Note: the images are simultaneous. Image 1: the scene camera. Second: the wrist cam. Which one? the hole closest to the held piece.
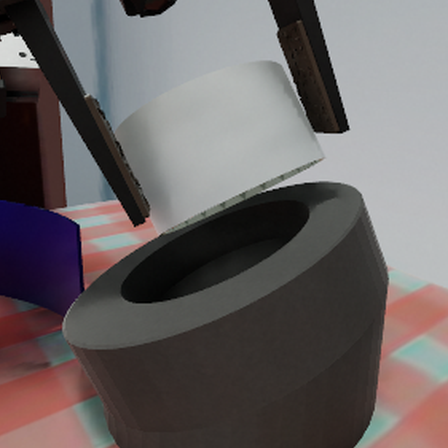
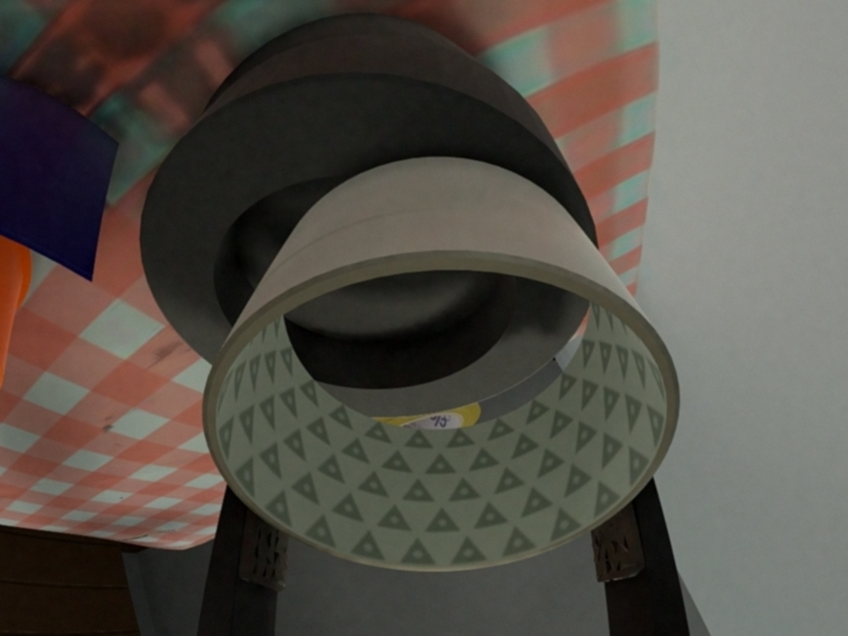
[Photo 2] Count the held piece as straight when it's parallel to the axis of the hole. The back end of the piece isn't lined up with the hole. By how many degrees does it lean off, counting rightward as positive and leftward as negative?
-2°
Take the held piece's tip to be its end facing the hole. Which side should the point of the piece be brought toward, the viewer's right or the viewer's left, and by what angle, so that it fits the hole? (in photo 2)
The viewer's left, 2°
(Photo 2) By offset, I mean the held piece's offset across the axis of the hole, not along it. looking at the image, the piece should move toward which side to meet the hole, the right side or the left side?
the left side
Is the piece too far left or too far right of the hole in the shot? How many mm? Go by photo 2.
Right, 19.3 mm
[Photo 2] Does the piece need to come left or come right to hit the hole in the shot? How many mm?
Left, 19.3 mm
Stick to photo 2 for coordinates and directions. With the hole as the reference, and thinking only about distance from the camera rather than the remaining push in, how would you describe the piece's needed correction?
Further from the camera
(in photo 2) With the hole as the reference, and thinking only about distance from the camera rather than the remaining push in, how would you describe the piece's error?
Closer to the camera than the target
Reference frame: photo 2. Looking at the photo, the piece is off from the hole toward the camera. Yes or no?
Yes
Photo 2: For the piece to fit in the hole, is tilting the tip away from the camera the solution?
No
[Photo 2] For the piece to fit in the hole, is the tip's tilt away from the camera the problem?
Yes
